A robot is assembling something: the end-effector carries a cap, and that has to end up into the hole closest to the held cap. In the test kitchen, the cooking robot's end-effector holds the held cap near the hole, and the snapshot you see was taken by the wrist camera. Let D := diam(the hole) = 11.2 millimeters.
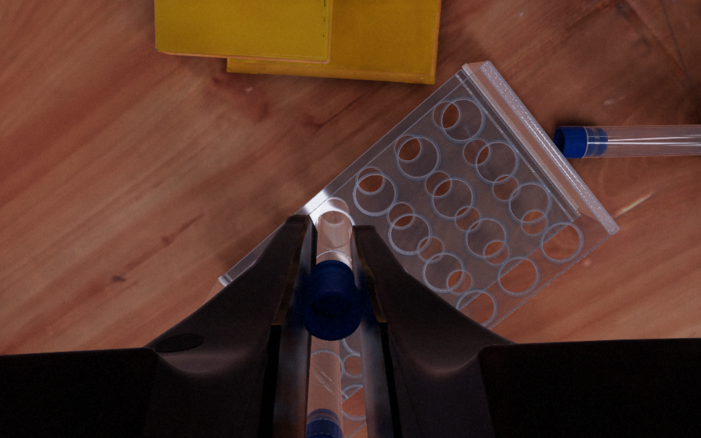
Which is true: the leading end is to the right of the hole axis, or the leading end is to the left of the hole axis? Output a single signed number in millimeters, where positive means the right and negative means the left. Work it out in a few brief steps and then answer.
Leading end at (331, 276), hole at (332, 272)
Gap along the axis ≈ 11.6 mm
Pushed straight in, it lands at (332, 261)
Its miss has a component of 1.1 px to the left
Scale that way ≈ 3.81 px/mm
Offset = 1.1 / 3.81 = 0.3 mm
Answer: -0.3
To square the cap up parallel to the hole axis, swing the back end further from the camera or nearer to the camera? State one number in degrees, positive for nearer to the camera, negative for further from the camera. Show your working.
If it were straight, the cap would be seen about 20° from end-on
It's seen about 32° from end-on
Its back end leans 32 - 20 = 12° further from the camera, so its leading end points nearer to the camera
Answer: 12
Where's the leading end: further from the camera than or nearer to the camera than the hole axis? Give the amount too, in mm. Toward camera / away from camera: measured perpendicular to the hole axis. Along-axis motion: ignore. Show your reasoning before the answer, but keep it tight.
Leading end at (331, 276), hole at (332, 272)
Gap along the axis ≈ 11.6 mm
Pushed straight in, it lands at (332, 261)
Its miss has a component of 11.1 px nearer to the camera
Scale that way ≈ 3.61 px/mm
Offset = 11.1 / 3.61 = 3.1 mm
Answer: 3.1 mm nearer
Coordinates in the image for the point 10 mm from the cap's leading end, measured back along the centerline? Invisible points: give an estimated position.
(331, 299)
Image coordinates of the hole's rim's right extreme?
(354, 273)
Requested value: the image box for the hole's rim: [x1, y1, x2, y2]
[311, 251, 354, 292]
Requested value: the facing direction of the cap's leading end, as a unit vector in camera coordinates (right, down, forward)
[-0.03, -0.43, 0.90]
